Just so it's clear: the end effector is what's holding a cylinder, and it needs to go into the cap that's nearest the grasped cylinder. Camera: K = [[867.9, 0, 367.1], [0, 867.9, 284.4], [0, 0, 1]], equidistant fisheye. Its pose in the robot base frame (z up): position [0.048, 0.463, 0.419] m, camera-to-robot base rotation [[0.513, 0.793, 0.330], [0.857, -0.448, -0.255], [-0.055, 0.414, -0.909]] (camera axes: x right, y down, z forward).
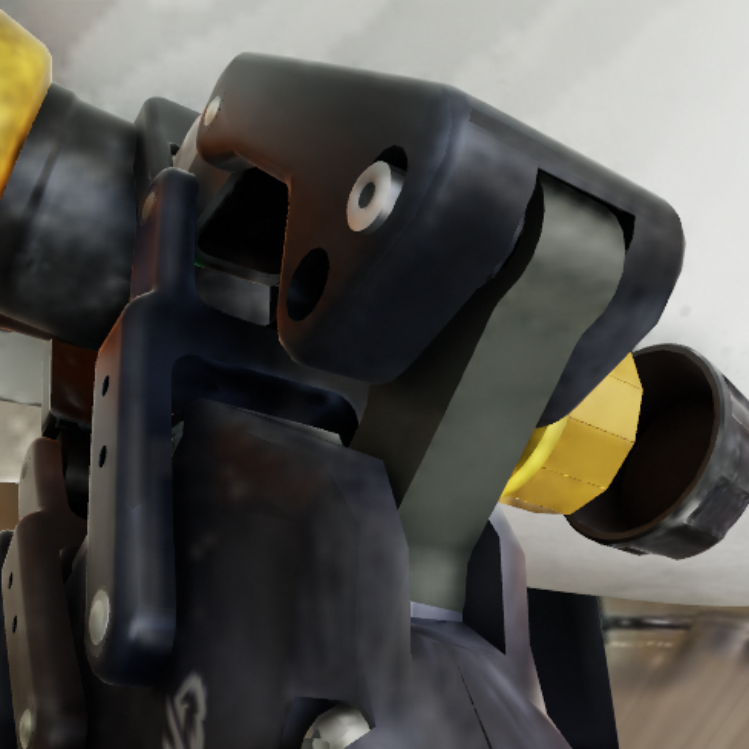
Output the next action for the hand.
Swing the cylinder's rear end 7° up in the image, pivoting on its leading end. Shift the cylinder 4.3 mm up in the image and 7.6 mm towards the camera. Then push it straight in.
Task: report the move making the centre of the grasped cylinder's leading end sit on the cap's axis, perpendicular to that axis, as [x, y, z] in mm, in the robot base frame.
[-1.5, 6.9, 5.2]
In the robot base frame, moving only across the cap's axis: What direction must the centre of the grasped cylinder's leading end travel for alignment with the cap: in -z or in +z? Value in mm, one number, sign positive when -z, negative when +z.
-5.2
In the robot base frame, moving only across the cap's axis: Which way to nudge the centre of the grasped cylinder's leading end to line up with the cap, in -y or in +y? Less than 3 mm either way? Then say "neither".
+y
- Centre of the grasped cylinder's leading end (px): [570, 422]
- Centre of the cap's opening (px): [633, 439]
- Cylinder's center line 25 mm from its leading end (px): [489, 390]
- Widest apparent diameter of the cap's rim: 195 px
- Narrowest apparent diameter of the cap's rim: 134 px
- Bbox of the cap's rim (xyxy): [560, 350, 713, 533]
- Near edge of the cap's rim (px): [696, 476]
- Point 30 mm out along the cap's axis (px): [549, 387]
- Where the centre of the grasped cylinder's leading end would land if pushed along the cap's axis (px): [606, 443]
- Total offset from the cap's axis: 8.7 mm
